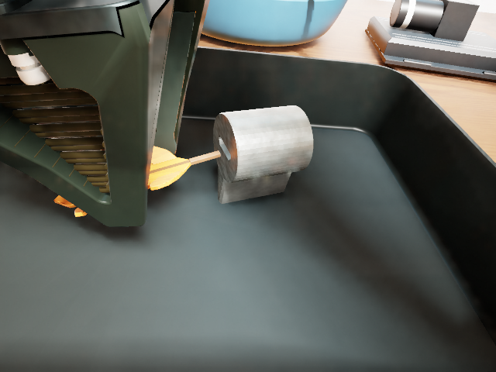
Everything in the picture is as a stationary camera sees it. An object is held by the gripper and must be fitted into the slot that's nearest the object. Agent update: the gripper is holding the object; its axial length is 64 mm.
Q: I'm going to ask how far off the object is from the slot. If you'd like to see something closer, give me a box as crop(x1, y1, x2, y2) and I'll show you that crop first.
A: crop(150, 90, 270, 210)
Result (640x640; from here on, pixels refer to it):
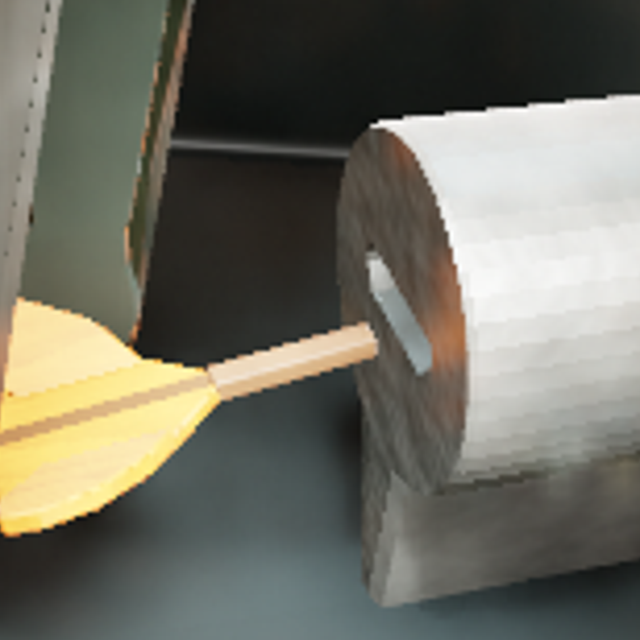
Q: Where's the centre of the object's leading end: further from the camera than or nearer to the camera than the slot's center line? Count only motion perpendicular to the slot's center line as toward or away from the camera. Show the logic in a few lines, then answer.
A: Leading end at (372, 338), slot at (397, 312)
Gap along the axis ≈ 2.9 mm
Pushed straight in, it lands at (408, 333)
Its miss has a component of 7.1 px nearer to the camera
Scale that way ≈ 4.21 px/mm
Offset = 7.1 / 4.21 = 1.7 mm
So: Nearer
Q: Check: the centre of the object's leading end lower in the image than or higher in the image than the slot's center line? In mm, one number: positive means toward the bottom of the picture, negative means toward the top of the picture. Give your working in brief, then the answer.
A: Leading end at (372, 338), slot at (397, 312)
Gap along the axis ≈ 2.9 mm
Pushed straight in, it lands at (408, 333)
Its miss has a component of 22.3 px toward the bottom of the picture
Scale that way ≈ 12.83 px/mm
Offset = 22.3 / 12.83 = 1.7 mm
So: +1.7
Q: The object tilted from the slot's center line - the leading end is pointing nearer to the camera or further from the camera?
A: Nearer
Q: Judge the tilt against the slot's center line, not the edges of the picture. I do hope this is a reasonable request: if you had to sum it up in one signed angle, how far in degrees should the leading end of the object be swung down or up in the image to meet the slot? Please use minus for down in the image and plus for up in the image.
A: -7°
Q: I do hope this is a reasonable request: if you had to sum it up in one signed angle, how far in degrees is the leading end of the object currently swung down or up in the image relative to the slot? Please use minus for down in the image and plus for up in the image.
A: +7°
